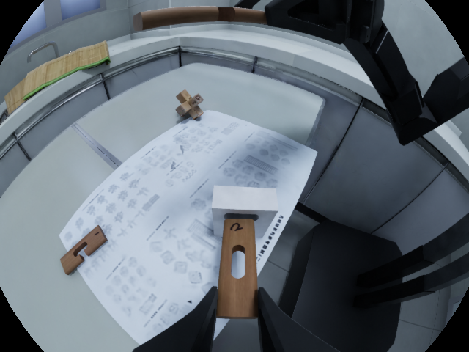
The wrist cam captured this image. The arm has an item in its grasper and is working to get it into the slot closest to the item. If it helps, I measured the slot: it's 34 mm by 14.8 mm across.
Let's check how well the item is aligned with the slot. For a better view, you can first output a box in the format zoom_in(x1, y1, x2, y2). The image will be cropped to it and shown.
zoom_in(140, 180, 310, 350)
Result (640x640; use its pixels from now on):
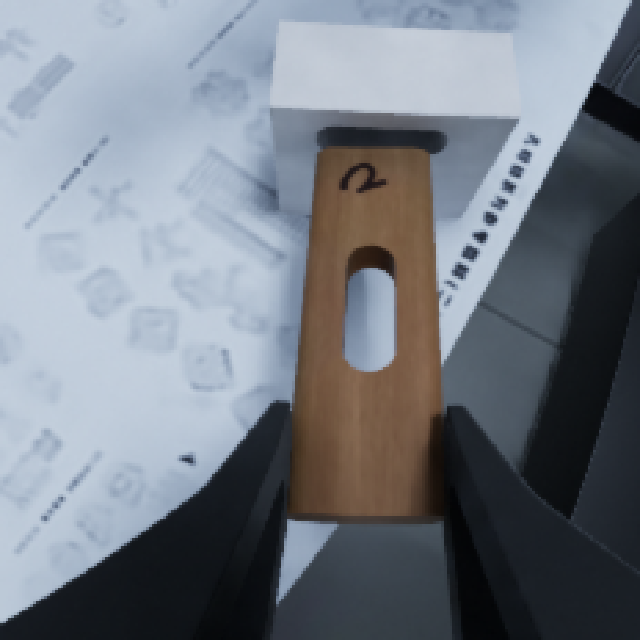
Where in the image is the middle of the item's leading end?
(373,160)
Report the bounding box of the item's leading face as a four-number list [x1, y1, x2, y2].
[316, 147, 430, 172]
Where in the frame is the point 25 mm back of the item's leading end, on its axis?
(371,241)
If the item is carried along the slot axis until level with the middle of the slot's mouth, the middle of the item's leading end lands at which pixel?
(373,141)
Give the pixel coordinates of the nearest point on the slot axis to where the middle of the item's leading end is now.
(382,160)
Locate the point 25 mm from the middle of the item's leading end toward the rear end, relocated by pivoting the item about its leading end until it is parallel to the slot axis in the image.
(372,254)
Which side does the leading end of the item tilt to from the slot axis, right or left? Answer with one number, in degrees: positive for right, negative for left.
0.3
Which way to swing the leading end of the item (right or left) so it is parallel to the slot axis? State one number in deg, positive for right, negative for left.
-0.3
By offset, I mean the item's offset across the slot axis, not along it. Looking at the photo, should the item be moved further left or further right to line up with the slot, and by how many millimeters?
Further right, 2 mm
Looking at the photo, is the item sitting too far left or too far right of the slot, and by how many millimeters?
Too far left, 2 mm
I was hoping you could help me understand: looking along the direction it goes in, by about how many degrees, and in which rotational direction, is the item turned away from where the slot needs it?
5.5° counterclockwise
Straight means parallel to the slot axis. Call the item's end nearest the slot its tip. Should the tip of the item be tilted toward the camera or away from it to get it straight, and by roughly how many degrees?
Toward the camera, 16.5°
